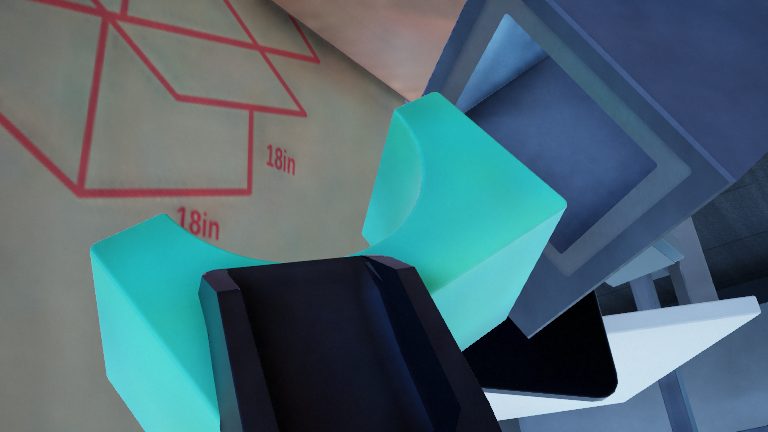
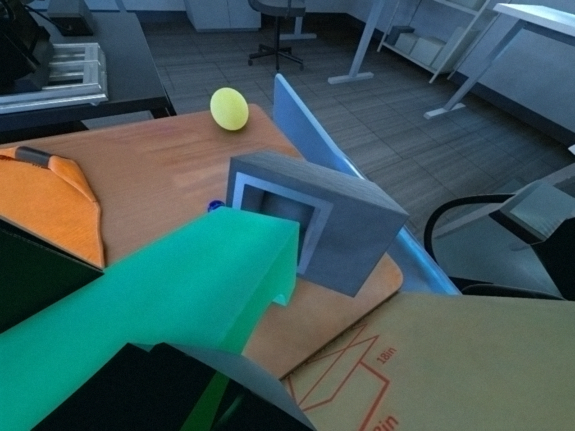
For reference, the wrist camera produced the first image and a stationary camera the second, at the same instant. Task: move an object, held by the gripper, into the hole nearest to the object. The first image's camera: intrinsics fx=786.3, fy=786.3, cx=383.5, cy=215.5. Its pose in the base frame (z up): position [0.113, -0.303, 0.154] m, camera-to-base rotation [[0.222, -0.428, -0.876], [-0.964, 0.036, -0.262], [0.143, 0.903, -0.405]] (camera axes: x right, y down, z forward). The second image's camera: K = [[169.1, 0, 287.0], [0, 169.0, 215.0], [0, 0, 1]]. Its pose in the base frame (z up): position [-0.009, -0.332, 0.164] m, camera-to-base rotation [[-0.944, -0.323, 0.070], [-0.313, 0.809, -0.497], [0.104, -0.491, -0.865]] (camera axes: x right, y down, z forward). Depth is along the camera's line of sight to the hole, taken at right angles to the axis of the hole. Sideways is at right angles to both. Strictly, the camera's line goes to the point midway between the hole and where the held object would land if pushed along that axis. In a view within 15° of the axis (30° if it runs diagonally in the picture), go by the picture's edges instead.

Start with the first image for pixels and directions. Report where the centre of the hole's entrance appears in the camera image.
(536, 144)
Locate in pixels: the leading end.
(473, 208)
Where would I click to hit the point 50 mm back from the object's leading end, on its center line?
(221, 356)
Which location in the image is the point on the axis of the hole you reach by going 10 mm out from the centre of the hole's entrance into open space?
(499, 172)
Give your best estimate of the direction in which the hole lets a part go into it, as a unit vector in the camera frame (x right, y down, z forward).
[0.73, -0.53, 0.44]
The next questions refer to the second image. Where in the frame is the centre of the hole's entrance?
(273, 228)
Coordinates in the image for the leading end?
(259, 246)
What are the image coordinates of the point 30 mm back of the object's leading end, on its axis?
(196, 319)
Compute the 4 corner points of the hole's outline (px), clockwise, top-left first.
(244, 183), (321, 208), (298, 266), (235, 243)
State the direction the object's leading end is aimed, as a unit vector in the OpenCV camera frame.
[0.36, -0.42, 0.83]
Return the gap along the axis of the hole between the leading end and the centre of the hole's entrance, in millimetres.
19.0 mm
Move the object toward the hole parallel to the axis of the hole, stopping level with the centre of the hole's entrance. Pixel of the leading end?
(273, 223)
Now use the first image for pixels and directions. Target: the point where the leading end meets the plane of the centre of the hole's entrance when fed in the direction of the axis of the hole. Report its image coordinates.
(546, 152)
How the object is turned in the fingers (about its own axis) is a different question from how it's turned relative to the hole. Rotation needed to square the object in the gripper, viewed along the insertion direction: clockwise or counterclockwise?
Clockwise
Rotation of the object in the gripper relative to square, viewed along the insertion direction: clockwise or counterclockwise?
Counterclockwise
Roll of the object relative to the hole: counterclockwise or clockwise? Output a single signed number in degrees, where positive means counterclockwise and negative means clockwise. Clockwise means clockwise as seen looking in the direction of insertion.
13
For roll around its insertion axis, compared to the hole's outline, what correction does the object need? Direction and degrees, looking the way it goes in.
Clockwise 13°
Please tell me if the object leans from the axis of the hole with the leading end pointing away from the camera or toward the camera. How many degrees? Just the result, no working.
Away, 8 degrees
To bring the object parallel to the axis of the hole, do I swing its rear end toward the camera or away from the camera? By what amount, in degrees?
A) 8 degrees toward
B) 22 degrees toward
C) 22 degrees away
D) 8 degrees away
D
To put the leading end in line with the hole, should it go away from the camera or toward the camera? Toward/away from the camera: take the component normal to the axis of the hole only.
Away
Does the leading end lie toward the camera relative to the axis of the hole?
Yes
